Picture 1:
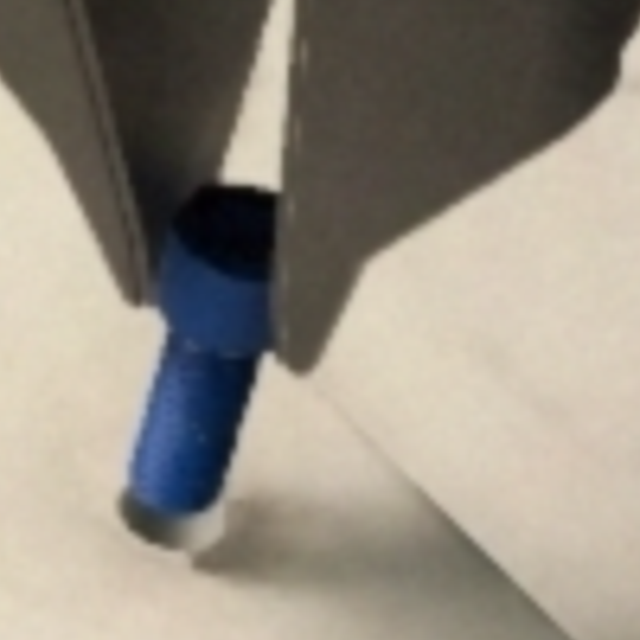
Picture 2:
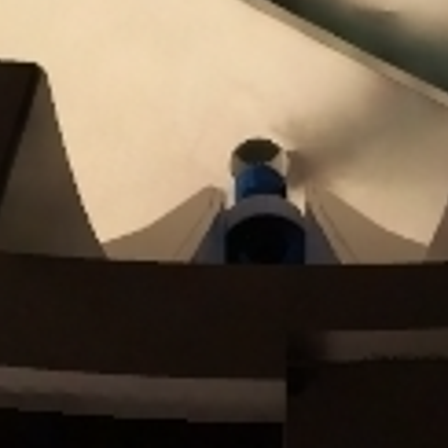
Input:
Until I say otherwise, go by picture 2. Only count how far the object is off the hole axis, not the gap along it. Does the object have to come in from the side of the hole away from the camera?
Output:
Yes
